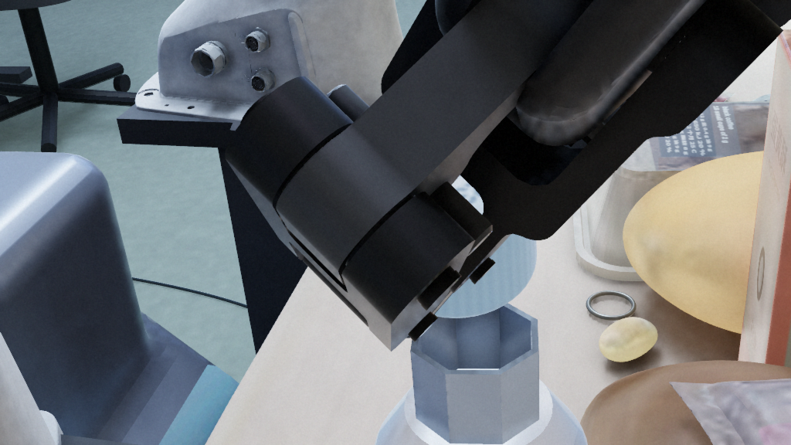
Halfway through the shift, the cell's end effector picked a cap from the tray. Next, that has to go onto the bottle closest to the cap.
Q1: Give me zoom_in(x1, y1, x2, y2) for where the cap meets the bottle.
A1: zoom_in(320, 125, 640, 445)
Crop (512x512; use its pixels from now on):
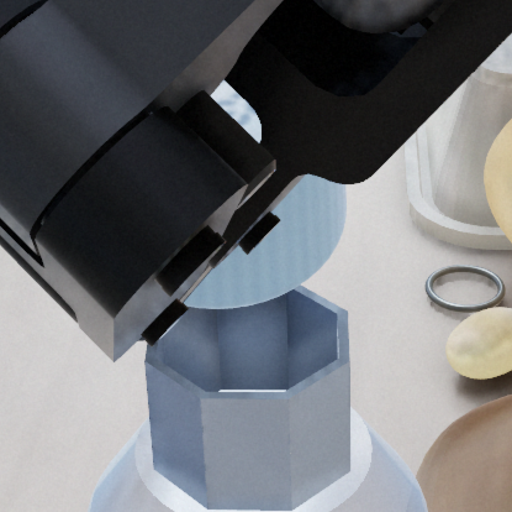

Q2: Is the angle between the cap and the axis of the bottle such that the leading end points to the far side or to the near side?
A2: Far side

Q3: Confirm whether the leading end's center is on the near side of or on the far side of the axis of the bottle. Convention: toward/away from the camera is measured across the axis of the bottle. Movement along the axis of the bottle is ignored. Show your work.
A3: Leading end at [220, 215], bottle at [247, 335]
Gap along the axis ≈ 11.2 mm
Pushed straight on, it lands at [224, 284]
Its miss has a component of 52.4 px to the far side
Scale that way ≈ 4.26 px/mm
Offset = 52.4 / 4.26 = 12.3 mm
=> Far side

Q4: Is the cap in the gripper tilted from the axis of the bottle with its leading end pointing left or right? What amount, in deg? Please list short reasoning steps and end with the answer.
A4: Leading end at [220, 215]
20 mm back along its center line: [212, 108]
If it were straight, that would be at [213, 84]
The difference has a component of 1.9 px left
At about 7.8 px/mm, that's 1.9 / 7.8 = 0.2 mm
Its top leans asin(0.2 / 20) = 1° that way, so its leading end points right
=> Right, 1°

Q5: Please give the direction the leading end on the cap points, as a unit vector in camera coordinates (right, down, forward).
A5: [0.10, 0.71, 0.70]

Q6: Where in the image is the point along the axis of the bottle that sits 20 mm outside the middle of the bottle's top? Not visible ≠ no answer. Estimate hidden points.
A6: [241, 206]

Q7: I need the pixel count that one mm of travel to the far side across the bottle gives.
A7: 4.5

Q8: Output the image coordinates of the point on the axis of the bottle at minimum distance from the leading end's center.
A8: [244, 264]
